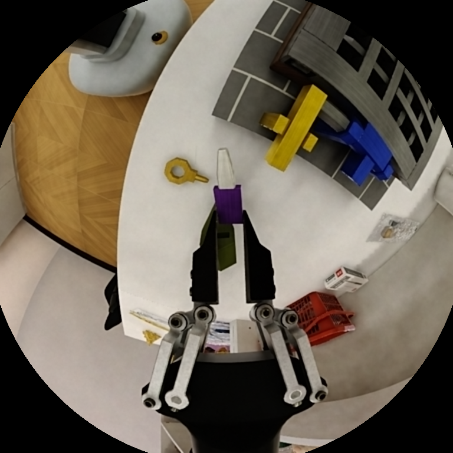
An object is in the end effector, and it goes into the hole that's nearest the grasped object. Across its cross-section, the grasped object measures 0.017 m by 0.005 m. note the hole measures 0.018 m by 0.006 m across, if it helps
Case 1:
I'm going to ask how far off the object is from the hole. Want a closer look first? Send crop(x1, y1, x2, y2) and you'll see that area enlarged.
crop(140, 110, 300, 270)
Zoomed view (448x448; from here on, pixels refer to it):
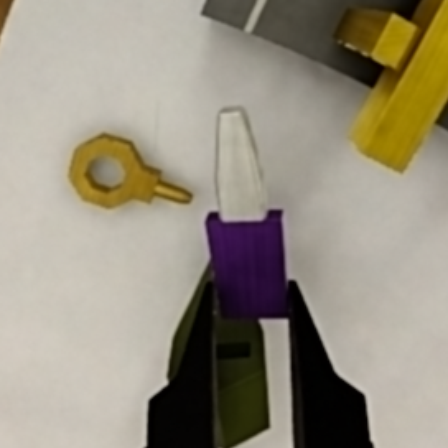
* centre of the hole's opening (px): (216, 351)
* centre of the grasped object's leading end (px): (255, 313)
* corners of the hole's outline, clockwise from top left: (184, 346), (249, 341), (250, 357), (182, 361)
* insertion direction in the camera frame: [0.09, 0.76, 0.65]
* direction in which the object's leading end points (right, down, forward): [0.11, 0.75, 0.66]
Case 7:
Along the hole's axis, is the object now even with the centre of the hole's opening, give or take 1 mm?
no
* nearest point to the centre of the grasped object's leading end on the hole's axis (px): (210, 318)
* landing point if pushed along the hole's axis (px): (258, 346)
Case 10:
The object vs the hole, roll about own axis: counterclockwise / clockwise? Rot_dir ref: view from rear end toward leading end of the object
clockwise
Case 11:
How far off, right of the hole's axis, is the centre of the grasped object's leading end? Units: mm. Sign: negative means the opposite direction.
11.3
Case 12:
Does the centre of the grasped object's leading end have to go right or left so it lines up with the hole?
left
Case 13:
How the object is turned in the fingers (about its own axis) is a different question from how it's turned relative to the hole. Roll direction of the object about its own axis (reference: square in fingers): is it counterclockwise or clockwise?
clockwise
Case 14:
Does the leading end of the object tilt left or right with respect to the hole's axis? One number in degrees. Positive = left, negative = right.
-1
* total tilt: 2°
